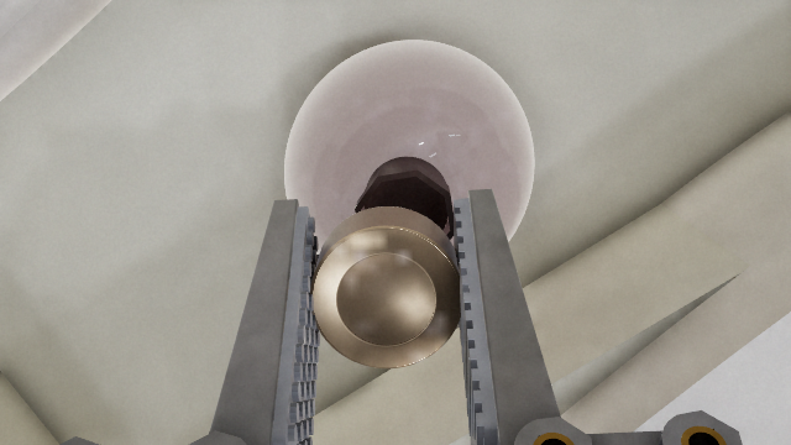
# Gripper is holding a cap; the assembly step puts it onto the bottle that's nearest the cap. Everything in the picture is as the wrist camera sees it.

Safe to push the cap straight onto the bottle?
No. Tilt the cap's back end 4 deg toward the top of the picture, pivoting on its leading end. Move the cap 3 mm to the right and 6 mm toward the top of the picture. Then slide it straight on.
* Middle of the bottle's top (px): (405, 220)
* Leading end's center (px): (388, 273)
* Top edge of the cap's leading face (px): (387, 205)
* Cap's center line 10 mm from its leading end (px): (387, 291)
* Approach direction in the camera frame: [0.03, -0.22, 0.98]
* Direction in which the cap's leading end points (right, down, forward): [0.01, -0.29, 0.96]
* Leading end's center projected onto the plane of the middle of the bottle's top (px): (391, 246)
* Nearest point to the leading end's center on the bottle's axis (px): (403, 244)
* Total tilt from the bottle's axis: 4 deg
